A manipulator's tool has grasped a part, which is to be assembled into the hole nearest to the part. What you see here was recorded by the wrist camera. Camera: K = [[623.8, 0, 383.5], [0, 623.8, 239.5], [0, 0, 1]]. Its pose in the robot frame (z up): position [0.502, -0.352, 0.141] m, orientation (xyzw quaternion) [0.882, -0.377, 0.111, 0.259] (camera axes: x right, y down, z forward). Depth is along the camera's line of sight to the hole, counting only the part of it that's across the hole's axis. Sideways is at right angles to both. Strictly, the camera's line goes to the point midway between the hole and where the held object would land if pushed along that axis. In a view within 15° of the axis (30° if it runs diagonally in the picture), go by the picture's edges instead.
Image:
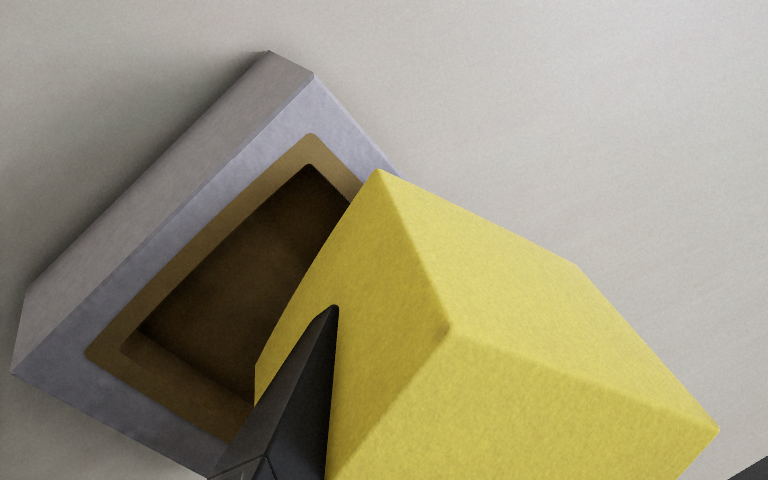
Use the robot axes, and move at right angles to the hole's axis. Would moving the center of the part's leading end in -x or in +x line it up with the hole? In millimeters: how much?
22.2 mm -x
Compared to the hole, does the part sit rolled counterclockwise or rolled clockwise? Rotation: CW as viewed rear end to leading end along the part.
counterclockwise
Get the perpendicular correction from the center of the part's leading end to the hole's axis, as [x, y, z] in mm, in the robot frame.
[-22.2, 15.1, 0.0]
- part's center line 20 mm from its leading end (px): [435, 366]
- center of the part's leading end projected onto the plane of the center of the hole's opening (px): [397, 294]
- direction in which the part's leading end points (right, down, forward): [-0.18, -0.48, 0.86]
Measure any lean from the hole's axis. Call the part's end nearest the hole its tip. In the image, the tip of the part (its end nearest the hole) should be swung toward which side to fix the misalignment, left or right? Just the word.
left
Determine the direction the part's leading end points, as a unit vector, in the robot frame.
[0.23, -0.08, -0.97]
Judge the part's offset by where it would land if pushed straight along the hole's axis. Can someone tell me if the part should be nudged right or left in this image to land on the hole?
It should be nudged left.
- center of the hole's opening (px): [301, 326]
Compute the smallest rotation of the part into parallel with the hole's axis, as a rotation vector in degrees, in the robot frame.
[4, 13, 0]
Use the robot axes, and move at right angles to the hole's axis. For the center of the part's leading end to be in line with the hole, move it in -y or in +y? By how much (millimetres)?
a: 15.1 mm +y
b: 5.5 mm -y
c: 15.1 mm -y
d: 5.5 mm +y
a
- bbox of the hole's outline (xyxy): [111, 156, 454, 464]
